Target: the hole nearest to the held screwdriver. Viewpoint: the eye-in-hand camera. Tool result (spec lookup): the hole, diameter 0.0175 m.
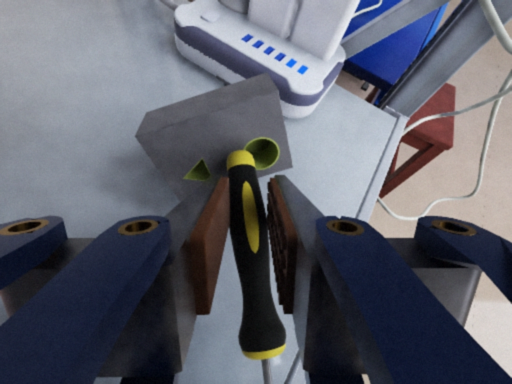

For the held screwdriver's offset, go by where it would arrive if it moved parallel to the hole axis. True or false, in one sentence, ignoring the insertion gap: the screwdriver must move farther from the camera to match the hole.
True, it must move farther from the camera.
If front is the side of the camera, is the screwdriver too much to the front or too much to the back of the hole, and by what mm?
Too much to the front, 4 mm.
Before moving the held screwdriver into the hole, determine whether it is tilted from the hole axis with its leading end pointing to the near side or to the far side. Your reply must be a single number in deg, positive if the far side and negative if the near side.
-28
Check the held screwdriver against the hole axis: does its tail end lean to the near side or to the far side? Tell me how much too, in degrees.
Far side, 28°
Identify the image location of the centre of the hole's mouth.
(261, 154)
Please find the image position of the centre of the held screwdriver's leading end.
(239, 153)
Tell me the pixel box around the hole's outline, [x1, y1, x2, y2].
[243, 138, 277, 168]
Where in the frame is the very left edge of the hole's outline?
(244, 158)
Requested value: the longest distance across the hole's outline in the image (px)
35 px
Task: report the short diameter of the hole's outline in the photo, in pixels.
29 px
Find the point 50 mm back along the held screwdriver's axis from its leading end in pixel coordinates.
(252, 258)
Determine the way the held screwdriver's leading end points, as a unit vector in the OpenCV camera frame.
[-0.13, -0.93, 0.35]
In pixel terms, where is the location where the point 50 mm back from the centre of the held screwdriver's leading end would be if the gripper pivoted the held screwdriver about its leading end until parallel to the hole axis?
(253, 233)
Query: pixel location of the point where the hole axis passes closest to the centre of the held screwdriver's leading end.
(261, 156)
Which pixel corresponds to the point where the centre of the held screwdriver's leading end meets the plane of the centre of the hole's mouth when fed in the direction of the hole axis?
(239, 152)
